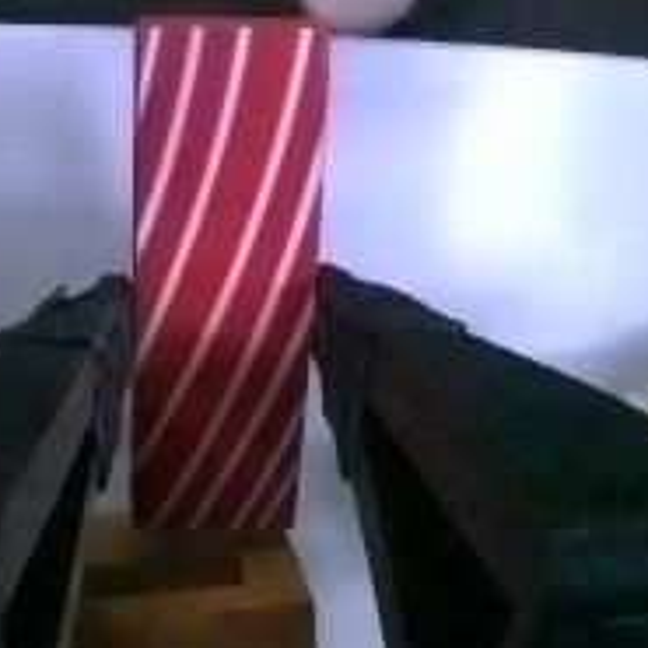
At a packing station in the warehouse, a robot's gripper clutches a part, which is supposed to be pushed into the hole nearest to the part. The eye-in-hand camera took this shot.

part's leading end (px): (210, 514)
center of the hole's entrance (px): (153, 576)
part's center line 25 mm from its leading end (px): (218, 373)
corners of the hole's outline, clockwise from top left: (68, 567), (236, 551), (244, 583), (64, 601)
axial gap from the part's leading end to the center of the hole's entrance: 6.2 mm
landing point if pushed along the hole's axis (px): (213, 549)
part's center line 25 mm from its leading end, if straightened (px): (197, 360)
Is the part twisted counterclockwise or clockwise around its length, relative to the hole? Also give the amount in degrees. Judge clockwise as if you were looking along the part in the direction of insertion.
2 degrees counterclockwise
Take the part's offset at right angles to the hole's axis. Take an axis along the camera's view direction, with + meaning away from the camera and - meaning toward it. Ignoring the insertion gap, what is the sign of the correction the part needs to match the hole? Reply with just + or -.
-
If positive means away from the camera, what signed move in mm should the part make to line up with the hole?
-7.6 mm
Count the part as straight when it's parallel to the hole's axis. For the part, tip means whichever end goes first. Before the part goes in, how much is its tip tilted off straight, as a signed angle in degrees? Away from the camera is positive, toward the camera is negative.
+13°
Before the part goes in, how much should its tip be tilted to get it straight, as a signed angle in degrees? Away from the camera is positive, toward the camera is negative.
-13°
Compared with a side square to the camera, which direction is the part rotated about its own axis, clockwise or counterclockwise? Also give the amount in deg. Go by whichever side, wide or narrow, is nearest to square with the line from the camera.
9 degrees counterclockwise
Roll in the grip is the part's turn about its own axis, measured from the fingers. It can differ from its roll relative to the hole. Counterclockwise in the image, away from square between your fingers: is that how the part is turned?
Yes
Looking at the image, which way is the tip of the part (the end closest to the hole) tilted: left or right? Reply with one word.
left
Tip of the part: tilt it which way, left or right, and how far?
6° to the right
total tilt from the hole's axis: 14 degrees
